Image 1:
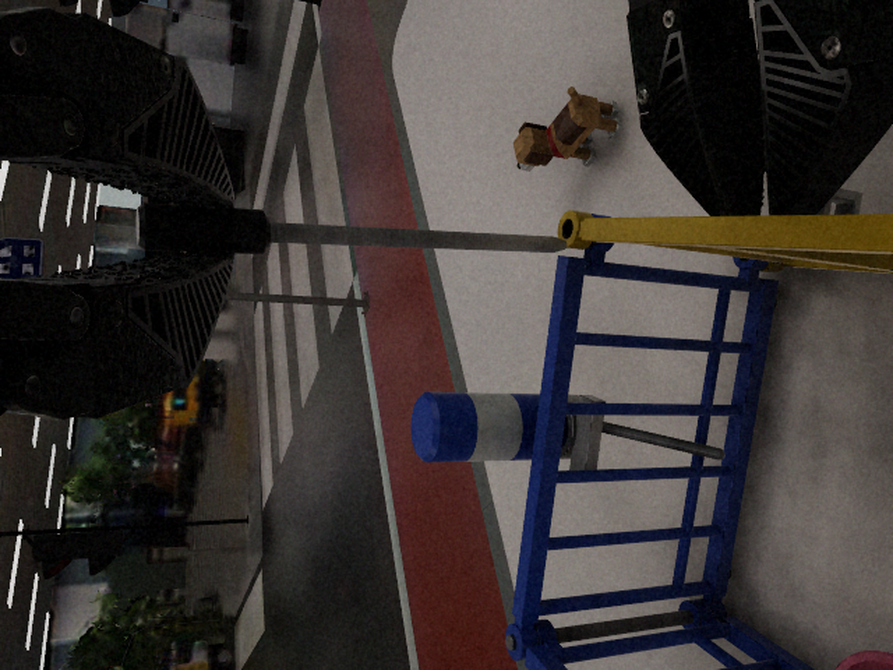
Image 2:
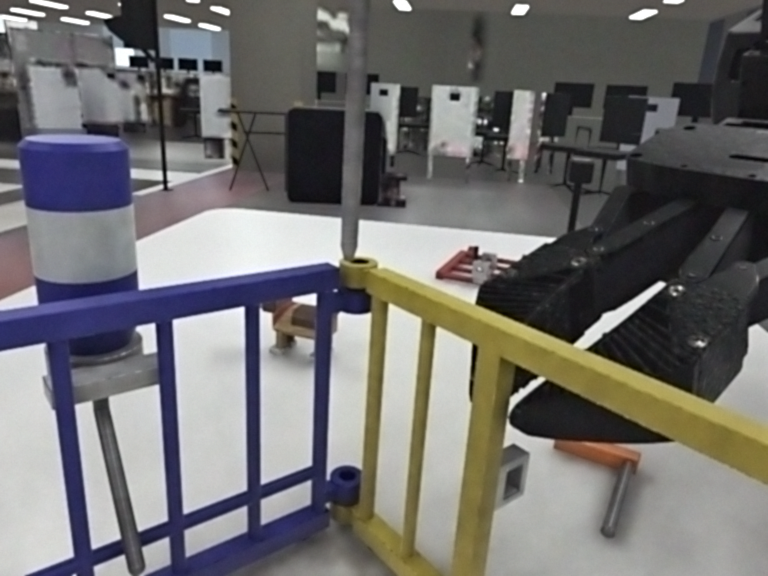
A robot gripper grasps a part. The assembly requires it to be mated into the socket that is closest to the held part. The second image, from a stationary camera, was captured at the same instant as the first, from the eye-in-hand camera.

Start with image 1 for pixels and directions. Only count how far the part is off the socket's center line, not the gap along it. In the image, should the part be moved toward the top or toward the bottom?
Top
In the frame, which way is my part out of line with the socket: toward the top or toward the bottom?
bottom
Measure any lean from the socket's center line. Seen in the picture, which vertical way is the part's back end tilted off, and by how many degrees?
Down, 3°
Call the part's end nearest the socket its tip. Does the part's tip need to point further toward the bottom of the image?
Yes
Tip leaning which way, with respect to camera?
Away from the camera.
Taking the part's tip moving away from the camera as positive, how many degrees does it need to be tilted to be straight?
-5°
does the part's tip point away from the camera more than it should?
yes
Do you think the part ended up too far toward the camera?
Yes
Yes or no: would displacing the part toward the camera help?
No
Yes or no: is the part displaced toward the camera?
Yes
